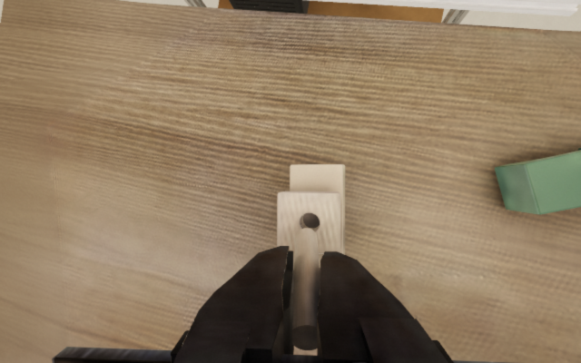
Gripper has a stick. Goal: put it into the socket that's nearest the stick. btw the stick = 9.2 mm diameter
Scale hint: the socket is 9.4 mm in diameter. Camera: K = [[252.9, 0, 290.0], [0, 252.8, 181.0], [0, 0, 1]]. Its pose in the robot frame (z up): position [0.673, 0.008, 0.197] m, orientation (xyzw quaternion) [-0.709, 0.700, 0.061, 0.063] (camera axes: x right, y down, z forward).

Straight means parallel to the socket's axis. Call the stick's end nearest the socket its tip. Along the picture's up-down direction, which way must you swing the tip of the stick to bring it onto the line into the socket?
Downward
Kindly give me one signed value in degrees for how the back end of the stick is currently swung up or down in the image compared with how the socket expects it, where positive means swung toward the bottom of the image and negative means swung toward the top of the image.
+21°
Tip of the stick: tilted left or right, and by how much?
Left by 6°
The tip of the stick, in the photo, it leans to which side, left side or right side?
left
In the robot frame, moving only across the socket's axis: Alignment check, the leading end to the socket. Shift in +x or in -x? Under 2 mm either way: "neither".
+x
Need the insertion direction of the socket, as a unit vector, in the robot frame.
[0.00, 0.00, -1.00]
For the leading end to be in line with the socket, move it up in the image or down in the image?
up
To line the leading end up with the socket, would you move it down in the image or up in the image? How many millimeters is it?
up, 4 mm
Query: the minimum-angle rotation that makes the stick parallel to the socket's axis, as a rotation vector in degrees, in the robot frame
[-7, 21, 0]
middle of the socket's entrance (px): (309, 223)
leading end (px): (306, 236)
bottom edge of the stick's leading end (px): (306, 245)
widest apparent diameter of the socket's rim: 21 px
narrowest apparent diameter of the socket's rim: 20 px
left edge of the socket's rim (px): (299, 222)
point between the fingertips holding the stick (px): (306, 281)
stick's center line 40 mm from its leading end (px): (306, 313)
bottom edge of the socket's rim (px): (309, 233)
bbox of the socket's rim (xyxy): [299, 212, 319, 233]
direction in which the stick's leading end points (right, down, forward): [0.06, -0.35, 0.94]
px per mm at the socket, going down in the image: 2.1
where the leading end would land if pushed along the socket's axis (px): (308, 232)
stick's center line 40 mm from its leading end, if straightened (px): (290, 267)
